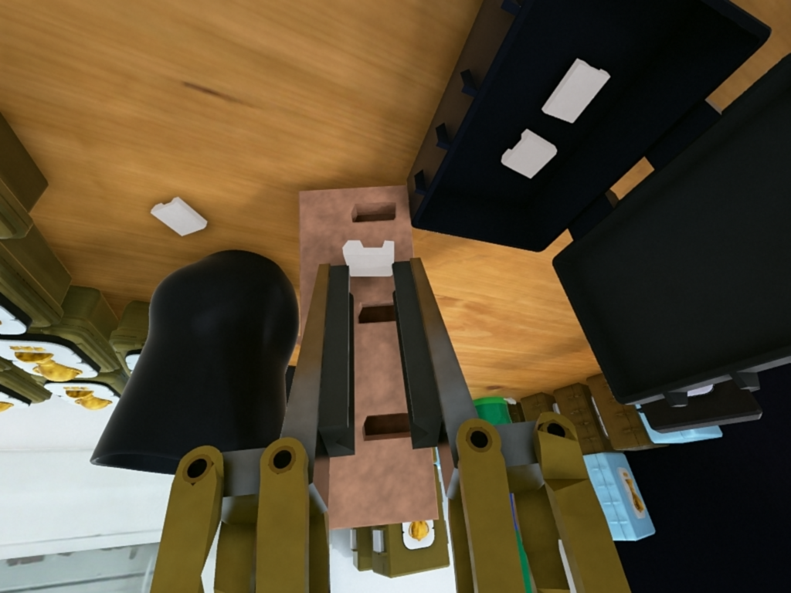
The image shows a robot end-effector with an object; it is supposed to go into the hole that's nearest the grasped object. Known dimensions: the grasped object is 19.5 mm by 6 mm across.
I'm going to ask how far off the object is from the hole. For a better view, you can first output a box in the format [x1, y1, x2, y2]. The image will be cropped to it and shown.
[310, 240, 430, 360]
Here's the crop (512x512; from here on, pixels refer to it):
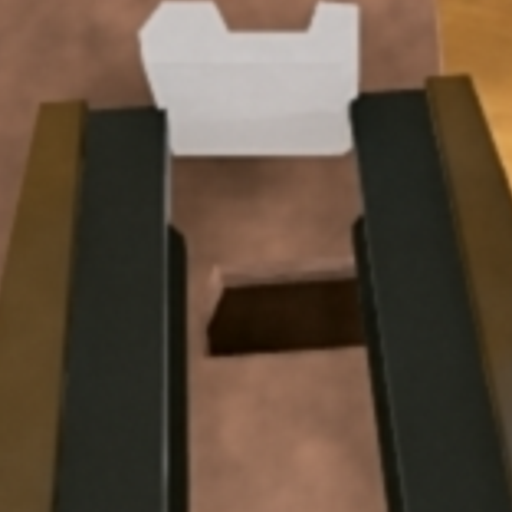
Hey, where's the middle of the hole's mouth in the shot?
(300,305)
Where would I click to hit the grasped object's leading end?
(263,127)
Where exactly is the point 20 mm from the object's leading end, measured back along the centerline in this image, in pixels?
(250,42)
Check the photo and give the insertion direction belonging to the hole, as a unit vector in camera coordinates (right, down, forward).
[-0.02, 0.22, 0.97]
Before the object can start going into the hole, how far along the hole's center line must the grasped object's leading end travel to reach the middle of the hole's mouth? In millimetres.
Hard to tell when looking along the axis: roughly 7 to 24 mm. A look from the side would help.
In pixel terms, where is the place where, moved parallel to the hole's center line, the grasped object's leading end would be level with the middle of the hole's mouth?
(272,181)
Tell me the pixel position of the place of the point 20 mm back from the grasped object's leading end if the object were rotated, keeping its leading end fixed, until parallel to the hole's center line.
(253,60)
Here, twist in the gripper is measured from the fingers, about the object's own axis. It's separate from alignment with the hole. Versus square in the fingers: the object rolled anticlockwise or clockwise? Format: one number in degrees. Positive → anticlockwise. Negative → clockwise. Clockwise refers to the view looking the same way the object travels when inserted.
-5
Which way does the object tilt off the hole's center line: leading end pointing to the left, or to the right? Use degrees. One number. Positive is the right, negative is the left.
1
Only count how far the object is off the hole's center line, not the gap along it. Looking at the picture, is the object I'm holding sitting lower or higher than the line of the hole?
higher
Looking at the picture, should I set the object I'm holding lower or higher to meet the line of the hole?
lower
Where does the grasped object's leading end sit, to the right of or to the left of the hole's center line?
left
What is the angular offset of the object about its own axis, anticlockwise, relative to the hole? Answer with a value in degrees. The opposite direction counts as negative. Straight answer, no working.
-4
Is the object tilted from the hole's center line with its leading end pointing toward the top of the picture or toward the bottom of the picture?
down
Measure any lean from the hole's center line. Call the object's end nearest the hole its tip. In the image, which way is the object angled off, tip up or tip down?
Tip down
